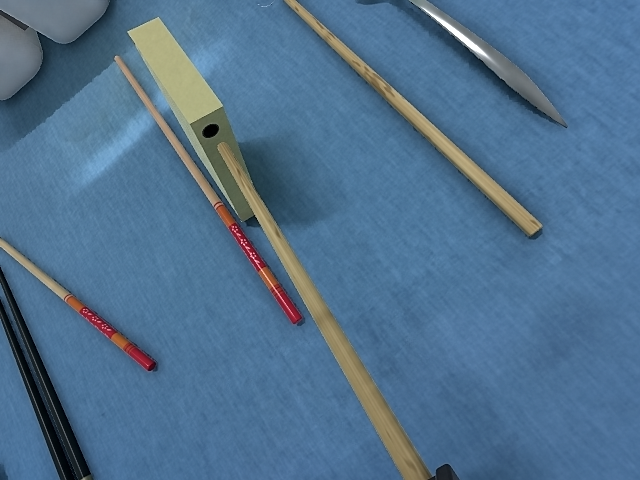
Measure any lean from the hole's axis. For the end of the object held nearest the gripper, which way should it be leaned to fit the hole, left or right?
right

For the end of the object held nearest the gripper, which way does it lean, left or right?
left

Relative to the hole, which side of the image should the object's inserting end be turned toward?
Left

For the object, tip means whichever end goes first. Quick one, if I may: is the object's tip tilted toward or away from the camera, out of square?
Away
